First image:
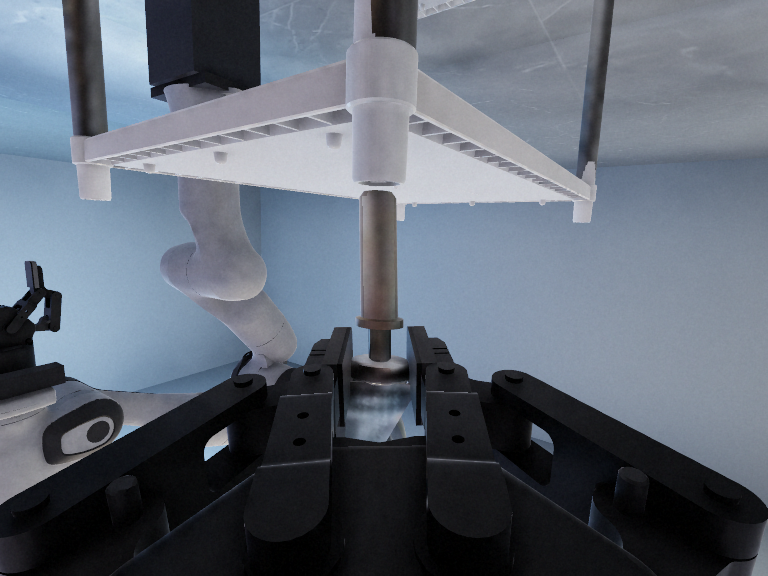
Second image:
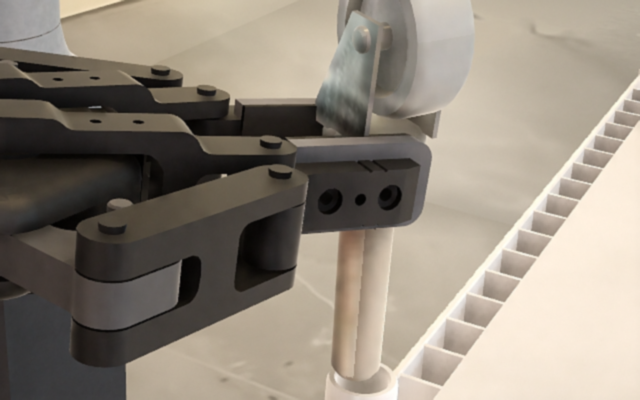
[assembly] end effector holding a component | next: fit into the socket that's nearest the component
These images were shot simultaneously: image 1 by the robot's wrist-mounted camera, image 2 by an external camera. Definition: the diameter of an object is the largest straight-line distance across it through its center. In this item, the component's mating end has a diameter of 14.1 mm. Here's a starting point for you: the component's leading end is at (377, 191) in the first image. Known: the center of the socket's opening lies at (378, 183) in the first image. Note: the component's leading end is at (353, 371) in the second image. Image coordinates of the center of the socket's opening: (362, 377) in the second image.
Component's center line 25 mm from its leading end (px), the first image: (376, 259)
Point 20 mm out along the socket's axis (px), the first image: (377, 237)
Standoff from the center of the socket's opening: 3.1 mm
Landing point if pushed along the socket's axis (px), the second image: (353, 380)
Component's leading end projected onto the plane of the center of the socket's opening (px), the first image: (377, 182)
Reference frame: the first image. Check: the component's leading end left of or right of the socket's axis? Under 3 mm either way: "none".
none
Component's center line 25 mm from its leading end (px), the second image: (360, 292)
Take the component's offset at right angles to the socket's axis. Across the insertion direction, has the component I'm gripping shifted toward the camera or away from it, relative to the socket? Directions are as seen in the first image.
It has shifted toward the camera.
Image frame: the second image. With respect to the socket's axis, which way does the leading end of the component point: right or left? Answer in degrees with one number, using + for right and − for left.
0
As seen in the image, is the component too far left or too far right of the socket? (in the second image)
Too far left
